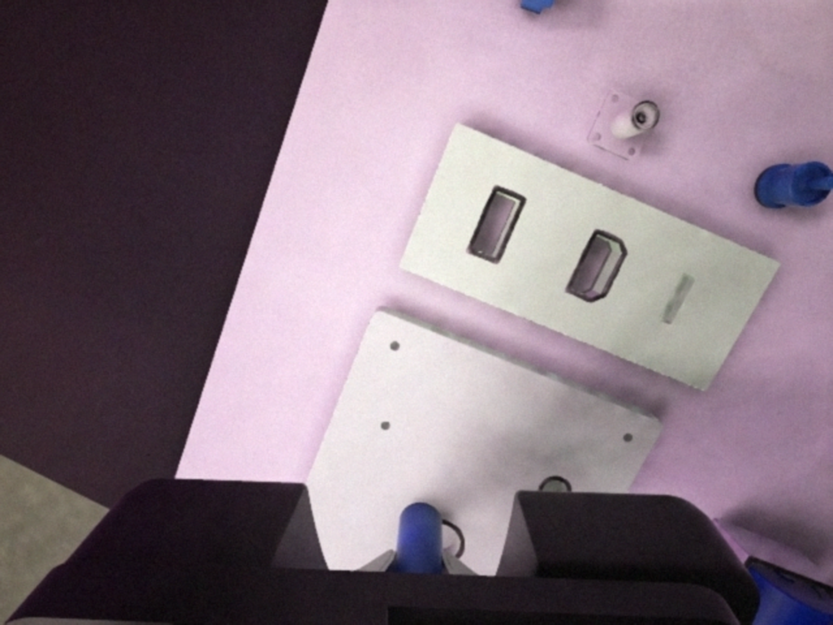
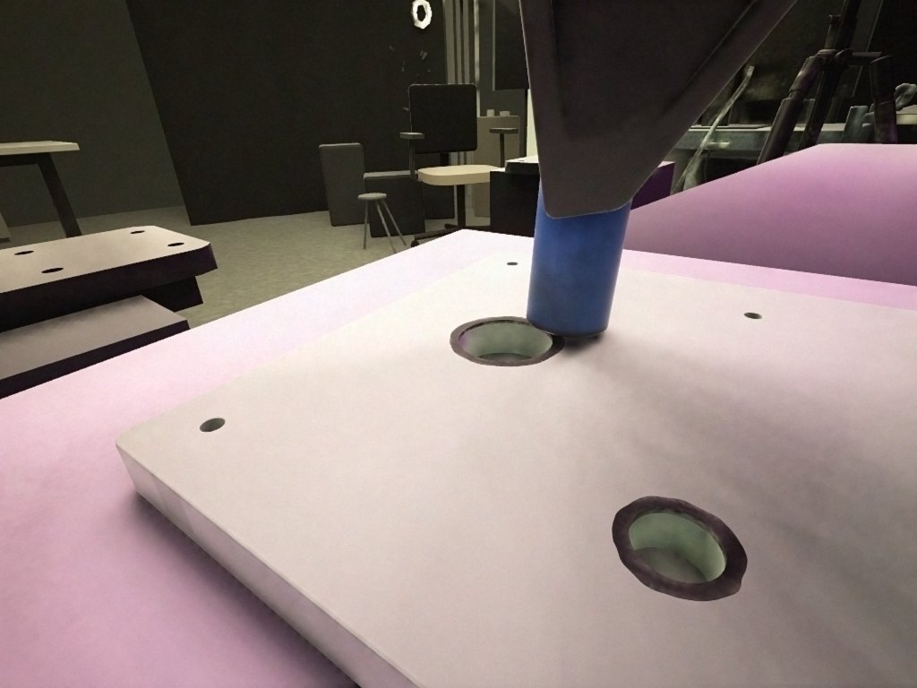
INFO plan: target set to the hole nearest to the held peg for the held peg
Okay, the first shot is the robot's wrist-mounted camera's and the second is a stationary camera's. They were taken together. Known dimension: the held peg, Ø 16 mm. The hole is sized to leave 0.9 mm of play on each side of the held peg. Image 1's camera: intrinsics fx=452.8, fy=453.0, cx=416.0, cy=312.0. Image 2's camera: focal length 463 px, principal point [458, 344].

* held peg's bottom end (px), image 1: [420, 521]
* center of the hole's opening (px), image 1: [436, 544]
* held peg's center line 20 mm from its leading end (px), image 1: [419, 558]
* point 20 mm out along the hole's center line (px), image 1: [438, 586]
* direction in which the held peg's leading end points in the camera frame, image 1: [0.03, -0.16, 0.99]
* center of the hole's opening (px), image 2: [505, 338]
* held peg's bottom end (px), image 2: [566, 321]
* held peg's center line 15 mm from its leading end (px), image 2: [577, 246]
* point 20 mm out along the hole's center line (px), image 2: [506, 235]
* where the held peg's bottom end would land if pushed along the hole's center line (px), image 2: [565, 329]
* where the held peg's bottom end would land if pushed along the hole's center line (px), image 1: [420, 518]

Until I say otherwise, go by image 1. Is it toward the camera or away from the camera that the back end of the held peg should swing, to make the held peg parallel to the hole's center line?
away

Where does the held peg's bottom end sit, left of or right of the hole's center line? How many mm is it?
left, 5.9 mm

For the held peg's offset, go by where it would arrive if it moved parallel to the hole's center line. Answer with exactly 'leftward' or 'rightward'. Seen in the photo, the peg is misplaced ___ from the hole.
leftward

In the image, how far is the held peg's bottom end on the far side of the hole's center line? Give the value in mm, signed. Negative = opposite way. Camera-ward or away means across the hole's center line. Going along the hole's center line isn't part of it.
-11.5

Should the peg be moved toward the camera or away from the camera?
away from the camera

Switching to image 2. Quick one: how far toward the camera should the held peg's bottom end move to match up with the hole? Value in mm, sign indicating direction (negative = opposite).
5.5
